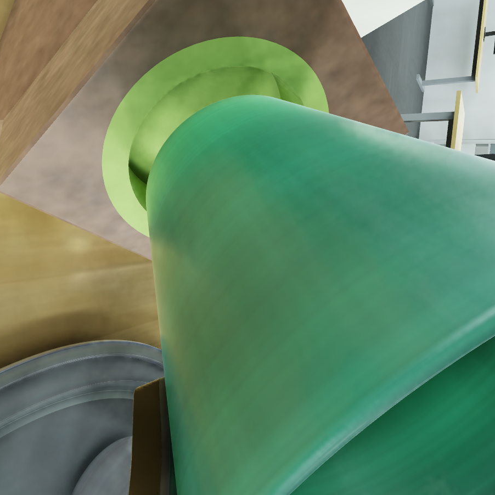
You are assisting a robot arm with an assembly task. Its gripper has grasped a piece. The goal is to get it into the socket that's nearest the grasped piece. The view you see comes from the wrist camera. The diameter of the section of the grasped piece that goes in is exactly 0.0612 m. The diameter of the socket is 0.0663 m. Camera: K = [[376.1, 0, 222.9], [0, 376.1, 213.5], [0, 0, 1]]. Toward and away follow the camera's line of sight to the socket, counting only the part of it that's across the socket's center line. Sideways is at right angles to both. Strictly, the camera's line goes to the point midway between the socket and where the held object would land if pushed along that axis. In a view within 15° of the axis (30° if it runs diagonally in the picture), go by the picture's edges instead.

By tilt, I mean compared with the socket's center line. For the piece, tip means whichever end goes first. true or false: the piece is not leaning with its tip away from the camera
false

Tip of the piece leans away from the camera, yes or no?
Yes

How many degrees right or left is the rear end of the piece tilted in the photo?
4° right.

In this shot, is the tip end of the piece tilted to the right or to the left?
It's tilted to the left.

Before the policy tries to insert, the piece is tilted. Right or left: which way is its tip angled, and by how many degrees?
Left, 4 degrees

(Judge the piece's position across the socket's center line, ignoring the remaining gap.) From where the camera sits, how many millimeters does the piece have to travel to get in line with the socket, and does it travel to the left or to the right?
0.8 mm, to the right

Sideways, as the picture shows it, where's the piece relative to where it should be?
Too far left

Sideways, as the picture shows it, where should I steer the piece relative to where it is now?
Further right

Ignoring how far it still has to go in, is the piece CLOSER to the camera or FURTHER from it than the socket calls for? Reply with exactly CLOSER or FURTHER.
CLOSER

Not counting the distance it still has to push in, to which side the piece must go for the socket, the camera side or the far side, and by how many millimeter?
To the far side, 5.6 mm.
